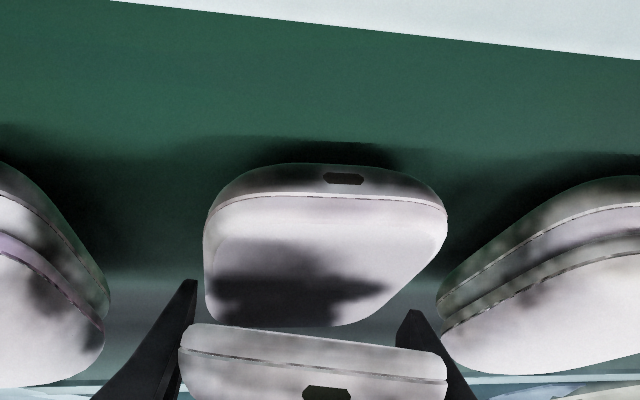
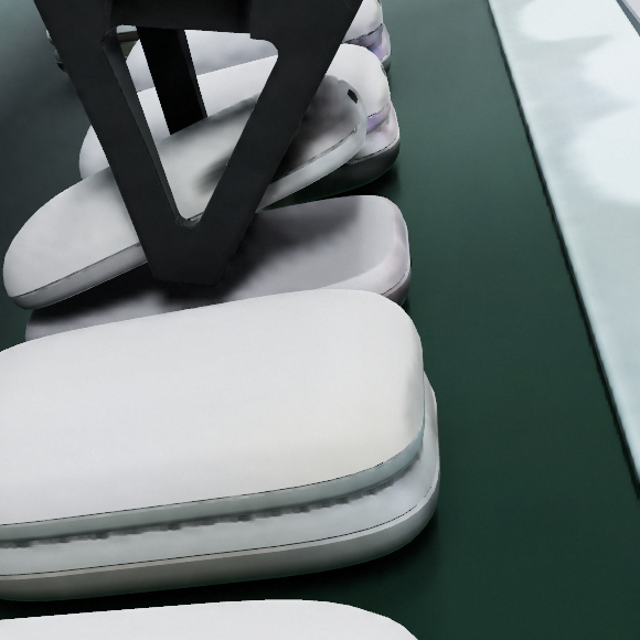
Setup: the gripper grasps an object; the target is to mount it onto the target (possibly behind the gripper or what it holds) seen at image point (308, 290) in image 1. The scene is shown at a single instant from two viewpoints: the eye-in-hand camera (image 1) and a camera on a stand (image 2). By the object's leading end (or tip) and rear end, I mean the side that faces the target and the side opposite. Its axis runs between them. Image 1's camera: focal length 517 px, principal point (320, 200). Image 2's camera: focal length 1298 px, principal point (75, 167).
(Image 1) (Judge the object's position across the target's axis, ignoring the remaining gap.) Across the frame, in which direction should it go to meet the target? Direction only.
right

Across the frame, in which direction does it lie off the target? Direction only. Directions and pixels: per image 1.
left

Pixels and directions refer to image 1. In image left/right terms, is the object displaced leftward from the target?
Yes

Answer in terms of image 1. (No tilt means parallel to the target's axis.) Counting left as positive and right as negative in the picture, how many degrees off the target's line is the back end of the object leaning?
9°

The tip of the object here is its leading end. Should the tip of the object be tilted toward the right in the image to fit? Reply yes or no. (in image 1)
no

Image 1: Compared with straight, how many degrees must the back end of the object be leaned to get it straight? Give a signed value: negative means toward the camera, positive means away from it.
-12°
